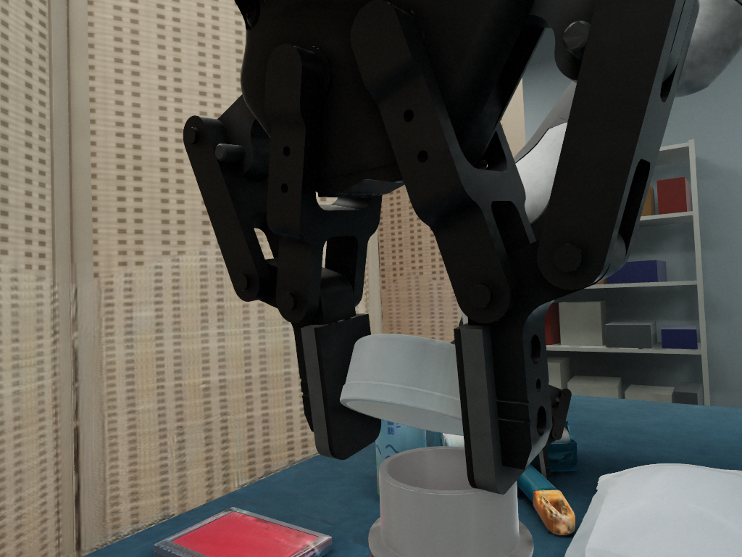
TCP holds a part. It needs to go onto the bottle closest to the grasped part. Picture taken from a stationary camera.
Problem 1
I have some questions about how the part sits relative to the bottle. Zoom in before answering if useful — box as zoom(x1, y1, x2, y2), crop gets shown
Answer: zoom(200, 227, 530, 557)
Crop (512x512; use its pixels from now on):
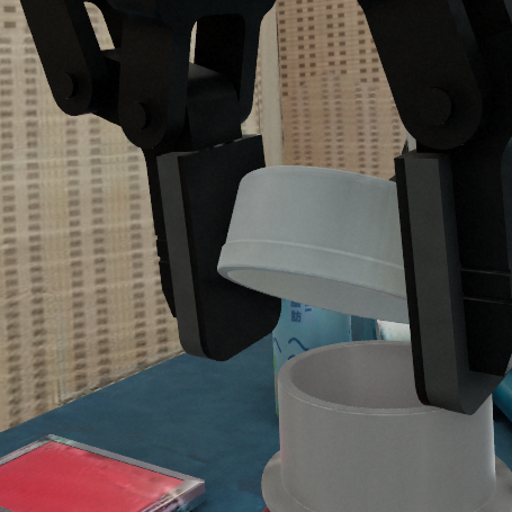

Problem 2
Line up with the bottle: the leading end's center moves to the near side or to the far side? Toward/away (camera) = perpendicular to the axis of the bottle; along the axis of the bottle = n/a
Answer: near side

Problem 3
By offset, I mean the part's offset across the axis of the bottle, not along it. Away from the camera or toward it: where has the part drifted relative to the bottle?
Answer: Away from it

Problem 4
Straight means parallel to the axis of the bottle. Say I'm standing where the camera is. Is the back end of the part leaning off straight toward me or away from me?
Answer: Away
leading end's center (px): (333, 298)
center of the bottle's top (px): (382, 371)
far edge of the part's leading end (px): (328, 310)
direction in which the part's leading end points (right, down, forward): [-0.21, 0.91, -0.36]
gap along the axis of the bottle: 10.9 mm
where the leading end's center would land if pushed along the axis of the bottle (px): (336, 363)
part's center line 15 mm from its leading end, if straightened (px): (329, 208)
